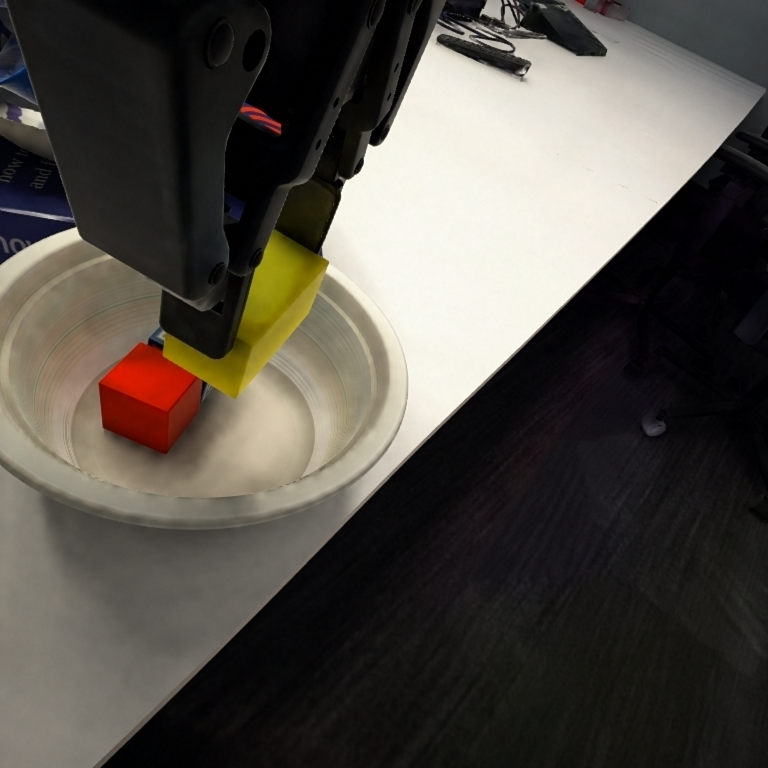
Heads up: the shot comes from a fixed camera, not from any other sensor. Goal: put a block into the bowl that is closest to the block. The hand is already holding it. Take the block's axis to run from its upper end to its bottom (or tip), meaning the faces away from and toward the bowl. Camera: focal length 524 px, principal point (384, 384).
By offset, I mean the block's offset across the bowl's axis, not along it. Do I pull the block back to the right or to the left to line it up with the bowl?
left

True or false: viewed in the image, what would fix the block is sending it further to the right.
False

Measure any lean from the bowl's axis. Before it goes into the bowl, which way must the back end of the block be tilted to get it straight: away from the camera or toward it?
The back end must be tilted 6° away from the camera.

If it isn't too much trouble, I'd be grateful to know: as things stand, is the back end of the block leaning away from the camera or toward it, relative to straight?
Toward

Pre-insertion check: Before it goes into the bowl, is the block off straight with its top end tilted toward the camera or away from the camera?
Its top end is tilted 6° toward the camera.

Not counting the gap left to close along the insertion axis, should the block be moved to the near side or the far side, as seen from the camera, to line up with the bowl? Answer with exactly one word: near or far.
far

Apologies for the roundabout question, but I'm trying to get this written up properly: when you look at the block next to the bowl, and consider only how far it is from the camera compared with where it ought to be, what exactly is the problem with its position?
It's too close to the camera

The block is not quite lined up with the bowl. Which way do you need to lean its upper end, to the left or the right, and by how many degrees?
To the left, 4°

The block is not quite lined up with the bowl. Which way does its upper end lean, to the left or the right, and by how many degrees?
To the right, 4°

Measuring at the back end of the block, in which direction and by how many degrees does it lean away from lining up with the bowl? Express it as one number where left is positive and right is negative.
-4°
